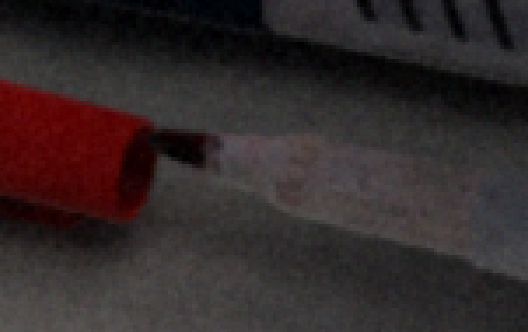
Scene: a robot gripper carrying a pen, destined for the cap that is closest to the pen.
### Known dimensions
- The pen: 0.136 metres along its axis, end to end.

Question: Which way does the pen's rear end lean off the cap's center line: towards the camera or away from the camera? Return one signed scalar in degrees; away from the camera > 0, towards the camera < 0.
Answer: -1
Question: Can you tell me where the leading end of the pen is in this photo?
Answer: [148, 138]
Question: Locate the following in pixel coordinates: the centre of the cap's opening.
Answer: [137, 171]
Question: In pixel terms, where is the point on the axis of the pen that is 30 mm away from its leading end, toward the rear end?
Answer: [426, 202]
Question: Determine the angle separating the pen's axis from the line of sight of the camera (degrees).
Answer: 68°
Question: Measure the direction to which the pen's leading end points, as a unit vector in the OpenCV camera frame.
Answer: [-0.92, -0.22, 0.32]
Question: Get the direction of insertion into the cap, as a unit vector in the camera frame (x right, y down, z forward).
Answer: [-0.93, -0.23, 0.30]
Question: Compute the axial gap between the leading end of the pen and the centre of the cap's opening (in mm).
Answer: 1 mm
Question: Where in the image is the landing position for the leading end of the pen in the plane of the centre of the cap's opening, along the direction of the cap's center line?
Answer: [137, 135]
